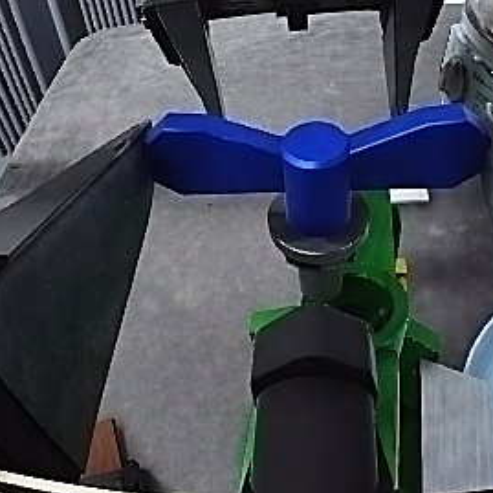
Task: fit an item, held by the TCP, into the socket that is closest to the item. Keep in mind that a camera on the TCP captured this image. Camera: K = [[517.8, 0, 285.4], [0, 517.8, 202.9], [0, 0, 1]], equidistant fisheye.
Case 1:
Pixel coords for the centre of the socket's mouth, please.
(355, 303)
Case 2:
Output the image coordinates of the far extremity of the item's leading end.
(321, 269)
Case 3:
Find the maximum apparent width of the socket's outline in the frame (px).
73 px
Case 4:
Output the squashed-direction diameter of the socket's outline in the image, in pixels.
60 px
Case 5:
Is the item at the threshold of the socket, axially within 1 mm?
yes
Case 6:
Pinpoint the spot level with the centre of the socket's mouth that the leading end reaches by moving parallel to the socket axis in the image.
(320, 287)
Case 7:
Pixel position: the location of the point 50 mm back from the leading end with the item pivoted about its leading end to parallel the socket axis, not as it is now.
(315, 146)
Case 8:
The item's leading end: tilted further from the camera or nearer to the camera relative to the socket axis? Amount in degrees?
further, 1 degree
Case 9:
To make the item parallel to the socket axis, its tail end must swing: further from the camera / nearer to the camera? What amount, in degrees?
further, 1 degree
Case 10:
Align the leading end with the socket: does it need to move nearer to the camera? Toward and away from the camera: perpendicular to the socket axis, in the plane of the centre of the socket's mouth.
yes
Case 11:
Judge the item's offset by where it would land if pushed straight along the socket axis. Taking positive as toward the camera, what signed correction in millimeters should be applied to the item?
+5.3 mm
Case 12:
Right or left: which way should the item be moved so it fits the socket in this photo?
right
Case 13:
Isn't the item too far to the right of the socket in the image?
No
